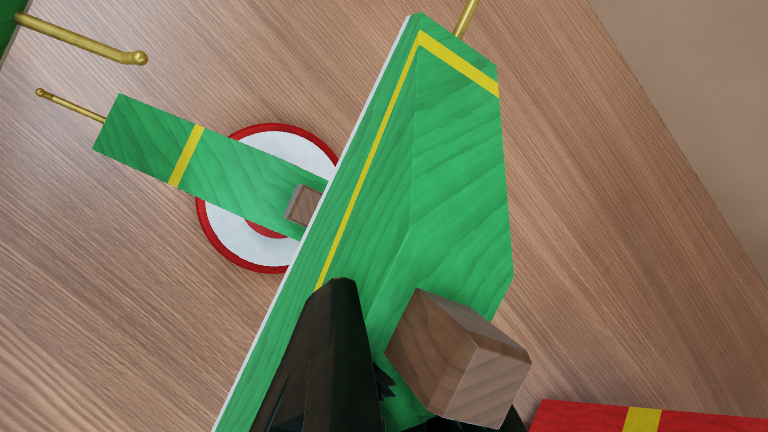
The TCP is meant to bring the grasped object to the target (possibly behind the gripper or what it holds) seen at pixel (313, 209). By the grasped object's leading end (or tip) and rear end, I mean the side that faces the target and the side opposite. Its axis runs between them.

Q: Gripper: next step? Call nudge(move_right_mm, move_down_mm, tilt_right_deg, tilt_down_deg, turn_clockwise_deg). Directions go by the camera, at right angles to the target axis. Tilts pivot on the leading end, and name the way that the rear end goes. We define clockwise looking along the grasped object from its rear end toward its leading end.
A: nudge(-3.5, -9.6, -6, -11, 0)
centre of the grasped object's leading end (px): (346, 249)
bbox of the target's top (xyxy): [289, 185, 337, 233]
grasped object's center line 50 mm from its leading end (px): (428, 329)
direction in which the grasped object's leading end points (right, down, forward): [-0.38, -0.25, 0.89]
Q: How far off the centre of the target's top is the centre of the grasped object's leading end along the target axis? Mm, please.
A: Unclear when looking along the axis: probably 25 to 43 mm. A side view would settle it.
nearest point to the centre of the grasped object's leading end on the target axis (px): (333, 215)
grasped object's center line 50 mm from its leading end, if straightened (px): (404, 282)
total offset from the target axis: 10.2 mm
